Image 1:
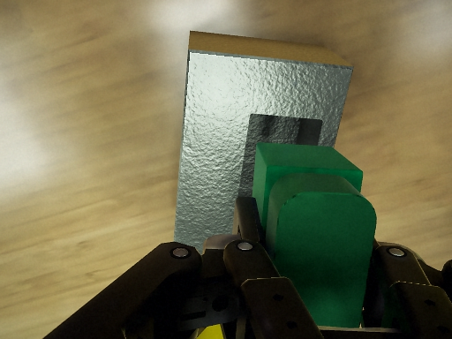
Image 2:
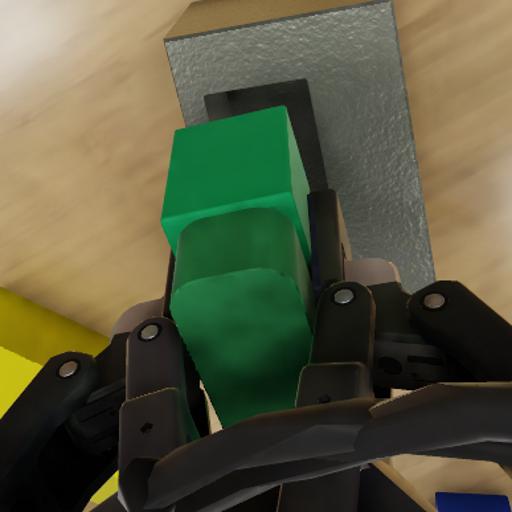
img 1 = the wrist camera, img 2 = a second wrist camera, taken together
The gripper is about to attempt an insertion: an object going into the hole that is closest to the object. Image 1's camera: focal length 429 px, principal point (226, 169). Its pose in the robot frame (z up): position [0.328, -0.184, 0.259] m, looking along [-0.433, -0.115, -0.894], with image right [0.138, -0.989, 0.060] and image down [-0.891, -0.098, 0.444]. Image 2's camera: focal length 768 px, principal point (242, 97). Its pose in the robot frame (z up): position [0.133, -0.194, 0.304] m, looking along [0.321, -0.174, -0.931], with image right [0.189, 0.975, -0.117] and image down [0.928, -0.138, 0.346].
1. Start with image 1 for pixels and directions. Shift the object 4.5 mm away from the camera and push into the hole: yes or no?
No. That move goes the wrong way. Swing the object's tail end 12 degrees away from the camera, pivoting on its leading end. Roll it 3 degrees clockwise, as seen from its tail end. Move the object 4.5 mm towards the camera. Then slide it straight in.
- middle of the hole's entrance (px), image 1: (274, 181)
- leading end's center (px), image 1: (287, 217)
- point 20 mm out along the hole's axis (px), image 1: (282, 203)
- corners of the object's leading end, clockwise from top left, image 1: (256, 142), (333, 146), (315, 286), (244, 282)
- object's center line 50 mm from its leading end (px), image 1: (312, 276)
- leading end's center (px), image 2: (258, 206)
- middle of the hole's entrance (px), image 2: (275, 180)
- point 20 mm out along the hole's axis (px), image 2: (269, 210)
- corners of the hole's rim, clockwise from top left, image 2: (202, 95), (306, 77), (343, 261), (246, 272)
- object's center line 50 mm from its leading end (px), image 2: (260, 342)
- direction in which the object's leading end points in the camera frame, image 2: [0.01, -0.51, 0.86]
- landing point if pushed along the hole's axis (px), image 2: (266, 170)
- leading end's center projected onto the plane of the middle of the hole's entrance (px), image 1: (277, 189)

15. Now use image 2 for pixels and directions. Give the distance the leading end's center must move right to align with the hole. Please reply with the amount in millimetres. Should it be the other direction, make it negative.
3.3

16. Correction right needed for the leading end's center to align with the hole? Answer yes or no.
yes

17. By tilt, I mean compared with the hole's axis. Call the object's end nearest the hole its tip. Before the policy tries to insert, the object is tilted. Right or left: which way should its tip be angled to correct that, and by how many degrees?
Right, 7 degrees

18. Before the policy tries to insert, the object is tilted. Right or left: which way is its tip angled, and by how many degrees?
Left, 7 degrees
